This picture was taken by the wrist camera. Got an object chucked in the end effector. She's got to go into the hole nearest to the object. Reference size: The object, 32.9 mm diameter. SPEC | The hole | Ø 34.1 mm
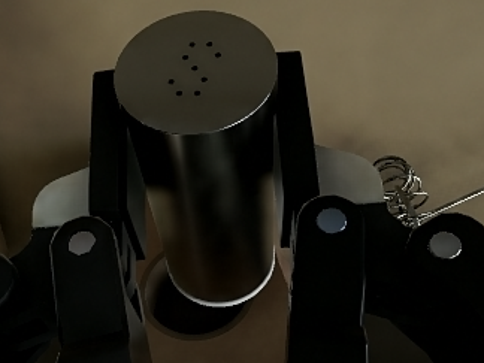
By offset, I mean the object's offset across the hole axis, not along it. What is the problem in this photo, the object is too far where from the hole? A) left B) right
B
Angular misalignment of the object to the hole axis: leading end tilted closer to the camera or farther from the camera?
farther
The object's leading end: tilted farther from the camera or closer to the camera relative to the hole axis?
farther
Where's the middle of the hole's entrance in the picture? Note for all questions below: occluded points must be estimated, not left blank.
(196, 287)
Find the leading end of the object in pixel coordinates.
(220, 257)
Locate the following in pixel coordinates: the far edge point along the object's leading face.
(210, 212)
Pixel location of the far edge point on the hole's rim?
(188, 245)
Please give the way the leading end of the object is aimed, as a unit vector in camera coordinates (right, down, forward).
[0.11, 0.46, 0.88]
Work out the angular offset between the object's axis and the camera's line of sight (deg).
27
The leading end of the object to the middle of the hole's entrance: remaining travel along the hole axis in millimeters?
16.2 mm
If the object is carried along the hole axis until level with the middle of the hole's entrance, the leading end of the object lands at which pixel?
(224, 284)
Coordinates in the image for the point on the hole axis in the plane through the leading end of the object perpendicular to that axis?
(190, 261)
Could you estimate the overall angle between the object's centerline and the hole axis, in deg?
6
